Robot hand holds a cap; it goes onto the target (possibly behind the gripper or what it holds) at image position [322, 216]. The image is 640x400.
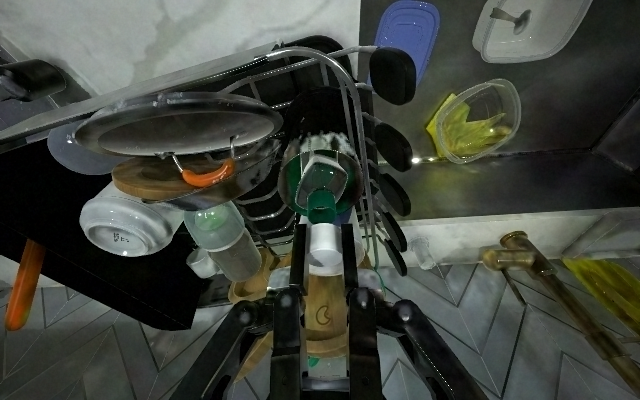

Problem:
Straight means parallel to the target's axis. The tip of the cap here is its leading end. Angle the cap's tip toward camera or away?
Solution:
away

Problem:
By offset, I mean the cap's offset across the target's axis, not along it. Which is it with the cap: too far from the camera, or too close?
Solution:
Too far from the camera, 2.7 mm.

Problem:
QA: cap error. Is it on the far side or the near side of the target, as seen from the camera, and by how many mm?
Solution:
Far side, 2.7 mm

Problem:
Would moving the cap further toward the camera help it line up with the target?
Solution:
Yes
